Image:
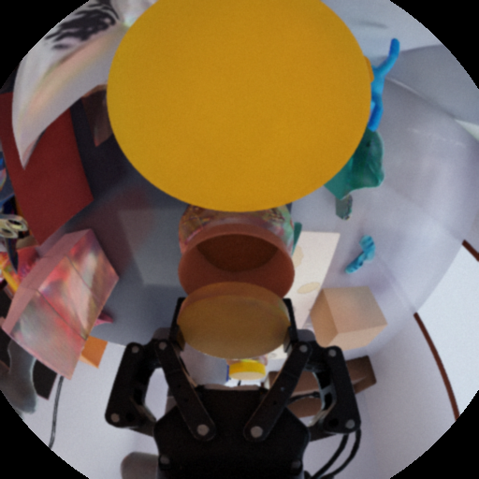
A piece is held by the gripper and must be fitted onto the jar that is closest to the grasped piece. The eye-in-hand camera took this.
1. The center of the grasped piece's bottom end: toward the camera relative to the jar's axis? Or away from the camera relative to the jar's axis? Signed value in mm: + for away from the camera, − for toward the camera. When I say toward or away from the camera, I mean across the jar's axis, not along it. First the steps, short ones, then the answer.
Leading end at [233, 322], jar at [236, 281]
Gap along the axis ≈ 9.2 mm
Pushed straight on, it lands at [234, 312]
Its miss has a component of 30.5 px away from the camera
Scale that way ≈ 0.89 px/mm
Offset = 30.5 / 0.89 = 34.3 mm
Final answer: 34.3
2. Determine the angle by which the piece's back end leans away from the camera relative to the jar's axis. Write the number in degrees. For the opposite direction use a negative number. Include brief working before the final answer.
If it were straight, the piece would be seen about 59° from end-on
It's seen about 52° from end-on
Its back end leans 59 - 52 = 7° toward the camera, so its leading end points away from the camera
Final answer: -7
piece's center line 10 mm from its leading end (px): [233, 333]
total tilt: 7 degrees
